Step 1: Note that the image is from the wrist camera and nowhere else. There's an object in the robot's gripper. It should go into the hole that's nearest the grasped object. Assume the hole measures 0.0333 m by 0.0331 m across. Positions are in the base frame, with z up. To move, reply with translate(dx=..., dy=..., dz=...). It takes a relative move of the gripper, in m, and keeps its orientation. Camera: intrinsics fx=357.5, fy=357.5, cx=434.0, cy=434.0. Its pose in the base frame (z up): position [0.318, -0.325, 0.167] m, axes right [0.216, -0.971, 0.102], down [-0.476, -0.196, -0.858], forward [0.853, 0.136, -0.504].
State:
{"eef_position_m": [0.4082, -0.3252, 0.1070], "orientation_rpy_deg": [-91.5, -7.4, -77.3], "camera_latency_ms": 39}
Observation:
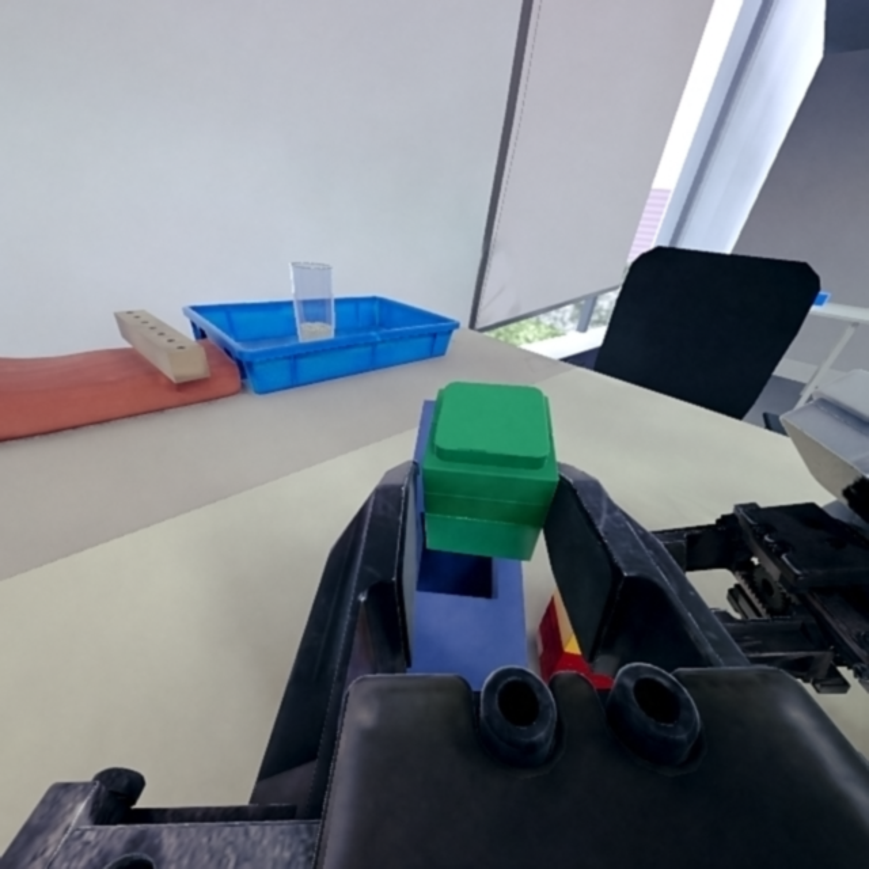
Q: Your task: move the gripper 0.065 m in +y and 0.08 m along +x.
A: translate(dx=0.0800, dy=0.0650, dz=0.0000)
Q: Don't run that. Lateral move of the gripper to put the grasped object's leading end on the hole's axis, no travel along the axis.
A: translate(dx=-0.0020, dy=0.0078, dz=-0.0012)
